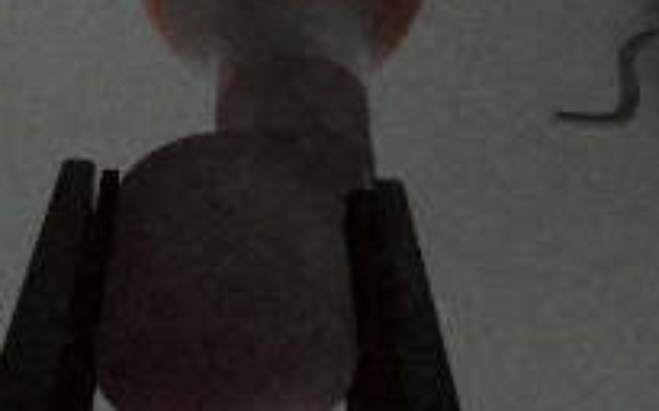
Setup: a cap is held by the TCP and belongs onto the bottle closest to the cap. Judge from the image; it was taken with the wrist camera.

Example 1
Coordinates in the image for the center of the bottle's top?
(298, 190)
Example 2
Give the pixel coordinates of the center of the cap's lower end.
(229, 228)
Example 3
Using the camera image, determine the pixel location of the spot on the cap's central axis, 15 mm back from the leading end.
(227, 317)
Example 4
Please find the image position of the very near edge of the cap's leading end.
(224, 130)
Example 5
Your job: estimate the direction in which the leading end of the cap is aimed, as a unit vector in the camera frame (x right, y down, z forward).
[-0.05, -0.48, 0.87]
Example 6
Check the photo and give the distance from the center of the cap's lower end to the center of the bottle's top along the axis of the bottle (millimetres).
14
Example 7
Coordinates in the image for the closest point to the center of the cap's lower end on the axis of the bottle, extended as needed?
(303, 259)
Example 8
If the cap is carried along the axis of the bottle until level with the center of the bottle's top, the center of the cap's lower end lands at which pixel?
(230, 160)
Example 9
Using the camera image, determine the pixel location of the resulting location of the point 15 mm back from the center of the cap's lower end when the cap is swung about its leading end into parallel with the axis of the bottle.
(228, 318)
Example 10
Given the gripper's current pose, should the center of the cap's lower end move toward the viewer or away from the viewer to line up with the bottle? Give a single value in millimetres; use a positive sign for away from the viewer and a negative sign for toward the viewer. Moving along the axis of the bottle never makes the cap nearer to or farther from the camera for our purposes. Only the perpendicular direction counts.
6
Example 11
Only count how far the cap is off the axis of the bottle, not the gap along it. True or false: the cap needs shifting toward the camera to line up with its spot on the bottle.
False
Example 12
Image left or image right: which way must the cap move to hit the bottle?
Image right
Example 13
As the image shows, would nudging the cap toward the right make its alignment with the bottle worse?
No
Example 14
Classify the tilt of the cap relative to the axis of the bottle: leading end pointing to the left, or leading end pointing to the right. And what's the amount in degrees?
0.2° right
